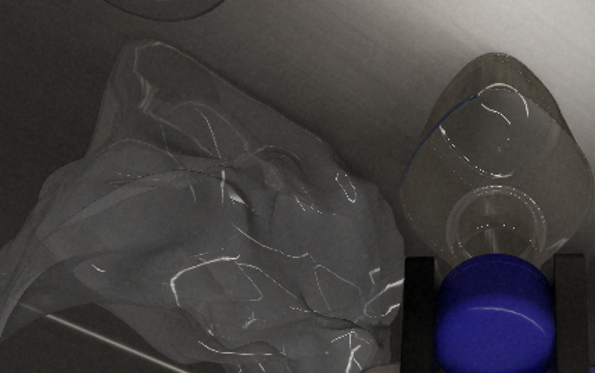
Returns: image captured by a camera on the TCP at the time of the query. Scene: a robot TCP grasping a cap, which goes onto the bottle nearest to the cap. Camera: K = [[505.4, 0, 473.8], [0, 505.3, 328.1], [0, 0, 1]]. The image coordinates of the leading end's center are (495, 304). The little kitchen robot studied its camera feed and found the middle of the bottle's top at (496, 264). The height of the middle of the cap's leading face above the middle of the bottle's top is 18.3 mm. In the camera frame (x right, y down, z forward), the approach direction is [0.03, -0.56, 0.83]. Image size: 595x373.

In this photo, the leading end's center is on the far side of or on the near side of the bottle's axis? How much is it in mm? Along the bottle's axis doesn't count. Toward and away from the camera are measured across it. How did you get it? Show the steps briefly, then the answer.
Leading end at (495, 304), bottle at (496, 264)
Gap along the axis ≈ 18.3 mm
Pushed straight on, it lands at (495, 271)
Its miss has a component of 6.7 px to the far side
Scale that way ≈ 3.13 px/mm
Offset = 6.7 / 3.13 = 2.1 mm
Answer: far side, 2.1 mm
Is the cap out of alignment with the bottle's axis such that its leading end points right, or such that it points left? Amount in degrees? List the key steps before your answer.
Leading end at (495, 304)
10 mm back along its center line: (495, 327)
If it were straight, that would be at (495, 326)
The difference has a component of 0.2 px left
At about 4.16 px/mm, that's 0.2 / 4.16 = 0.0 mm
Its tail end leans asin(0.0 / 10) = 0° that way
Answer: 0°
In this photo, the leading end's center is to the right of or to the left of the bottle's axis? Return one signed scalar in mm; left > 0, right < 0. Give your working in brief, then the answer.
Leading end at (495, 304), bottle at (496, 264)
Gap along the axis ≈ 18.3 mm
Pushed straight on, it lands at (495, 271)
Its miss has a component of 1.4 px left
Scale that way ≈ 3.51 px/mm
Offset = 1.4 / 3.51 = 0.4 mm
Answer: 0.4
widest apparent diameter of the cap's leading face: 117 px
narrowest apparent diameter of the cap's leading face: 96 px
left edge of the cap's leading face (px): (437, 305)
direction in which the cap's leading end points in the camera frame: [0.03, -0.60, 0.80]
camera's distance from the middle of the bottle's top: 14.5 cm
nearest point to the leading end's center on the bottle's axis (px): (496, 297)
